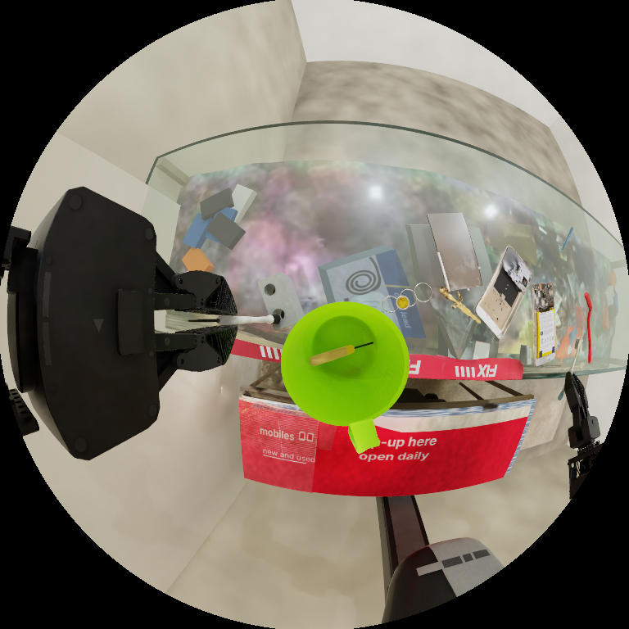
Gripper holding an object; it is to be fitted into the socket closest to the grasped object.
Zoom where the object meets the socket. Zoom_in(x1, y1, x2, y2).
zoom_in(230, 270, 330, 370)
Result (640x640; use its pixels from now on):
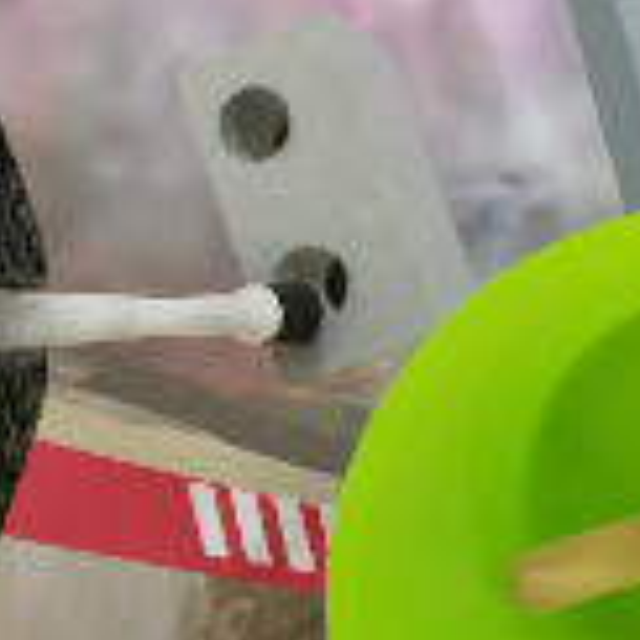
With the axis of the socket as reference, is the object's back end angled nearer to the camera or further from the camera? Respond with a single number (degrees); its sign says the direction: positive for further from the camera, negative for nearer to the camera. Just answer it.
15
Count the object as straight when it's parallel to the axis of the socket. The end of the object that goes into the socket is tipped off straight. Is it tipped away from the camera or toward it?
toward
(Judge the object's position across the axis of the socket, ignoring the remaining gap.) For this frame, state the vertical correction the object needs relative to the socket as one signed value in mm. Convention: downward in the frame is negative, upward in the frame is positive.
+5.7 mm
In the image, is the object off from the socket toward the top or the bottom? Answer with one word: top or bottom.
bottom
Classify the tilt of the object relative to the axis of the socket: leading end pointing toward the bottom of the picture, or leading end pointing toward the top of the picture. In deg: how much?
down, 1°
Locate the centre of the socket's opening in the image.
(310, 284)
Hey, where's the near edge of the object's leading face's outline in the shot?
(326, 313)
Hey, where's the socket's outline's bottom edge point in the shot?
(311, 324)
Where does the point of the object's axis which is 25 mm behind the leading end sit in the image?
(218, 315)
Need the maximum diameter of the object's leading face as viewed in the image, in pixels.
74 px
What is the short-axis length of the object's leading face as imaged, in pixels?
60 px
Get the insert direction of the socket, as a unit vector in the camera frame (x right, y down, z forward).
[0.14, 0.00, 0.99]
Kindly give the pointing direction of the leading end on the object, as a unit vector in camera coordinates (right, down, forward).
[0.39, 0.01, 0.92]
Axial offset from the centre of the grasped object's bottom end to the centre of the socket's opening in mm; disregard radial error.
Unclear at this size: roughly 0 to 19 mm. A closer look would settle it.
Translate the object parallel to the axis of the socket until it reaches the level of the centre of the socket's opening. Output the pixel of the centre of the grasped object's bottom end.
(300, 313)
